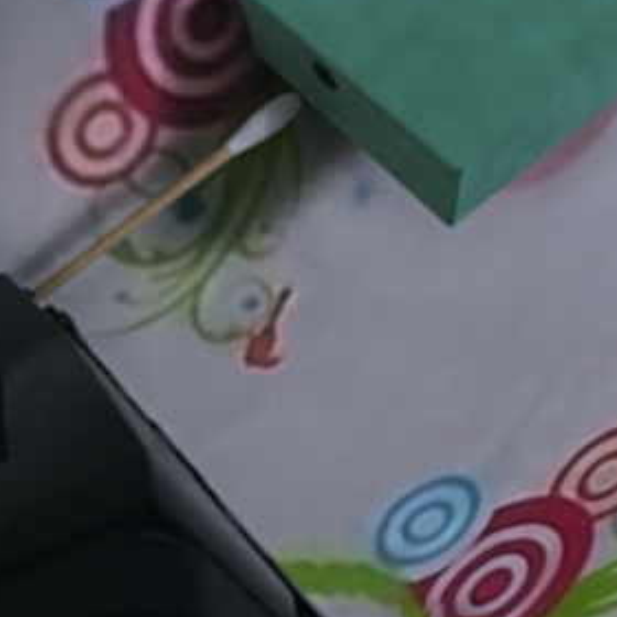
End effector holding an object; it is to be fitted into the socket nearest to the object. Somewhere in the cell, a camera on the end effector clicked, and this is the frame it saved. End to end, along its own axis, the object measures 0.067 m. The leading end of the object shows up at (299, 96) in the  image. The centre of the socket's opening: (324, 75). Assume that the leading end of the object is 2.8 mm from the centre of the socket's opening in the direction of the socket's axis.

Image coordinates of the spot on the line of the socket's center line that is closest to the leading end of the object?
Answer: (307, 90)
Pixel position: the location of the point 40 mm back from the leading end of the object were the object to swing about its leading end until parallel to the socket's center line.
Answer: (86, 277)
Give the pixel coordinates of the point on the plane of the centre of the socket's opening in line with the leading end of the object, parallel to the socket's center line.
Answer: (315, 83)
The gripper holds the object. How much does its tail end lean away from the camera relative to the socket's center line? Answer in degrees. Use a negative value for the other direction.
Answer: 4.2
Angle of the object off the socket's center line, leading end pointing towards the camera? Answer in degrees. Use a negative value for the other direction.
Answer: 4.2
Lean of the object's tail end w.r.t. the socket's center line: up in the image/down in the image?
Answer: up
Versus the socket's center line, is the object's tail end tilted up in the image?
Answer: yes
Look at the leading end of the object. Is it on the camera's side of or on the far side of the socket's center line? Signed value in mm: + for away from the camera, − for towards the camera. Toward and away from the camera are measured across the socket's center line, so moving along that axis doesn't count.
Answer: 5.6
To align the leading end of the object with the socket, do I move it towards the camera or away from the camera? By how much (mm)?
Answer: towards, 5.6 mm
